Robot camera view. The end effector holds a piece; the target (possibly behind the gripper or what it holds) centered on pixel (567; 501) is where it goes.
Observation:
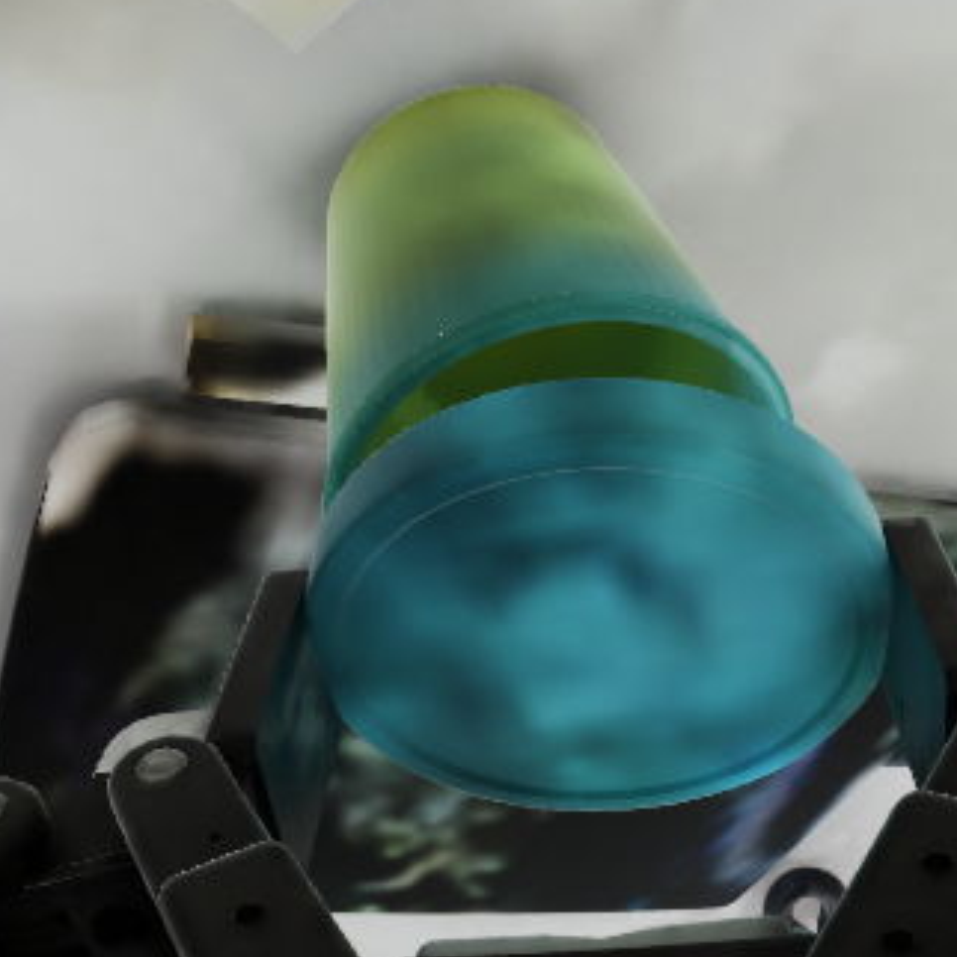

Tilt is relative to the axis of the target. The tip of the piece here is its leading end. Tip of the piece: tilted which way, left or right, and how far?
12° to the right
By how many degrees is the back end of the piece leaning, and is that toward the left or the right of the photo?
12°, toward the left.
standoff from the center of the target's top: 19.7 mm
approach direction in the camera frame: [-0.28, -0.69, 0.66]
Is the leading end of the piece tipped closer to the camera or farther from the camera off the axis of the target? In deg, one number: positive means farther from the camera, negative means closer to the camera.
3
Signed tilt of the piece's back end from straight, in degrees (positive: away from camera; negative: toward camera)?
-3°
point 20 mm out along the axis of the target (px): (604, 611)
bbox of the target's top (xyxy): [324, 303, 798, 660]
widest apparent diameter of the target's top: 485 px
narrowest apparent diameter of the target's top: 335 px
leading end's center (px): (599, 596)
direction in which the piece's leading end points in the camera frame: [-0.07, -0.71, 0.70]
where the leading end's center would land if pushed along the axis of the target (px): (563, 488)
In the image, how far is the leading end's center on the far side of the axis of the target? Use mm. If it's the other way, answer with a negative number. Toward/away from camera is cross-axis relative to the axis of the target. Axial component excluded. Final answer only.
-2.8
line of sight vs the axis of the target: 47 degrees
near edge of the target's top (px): (507, 318)
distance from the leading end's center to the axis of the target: 2.8 mm
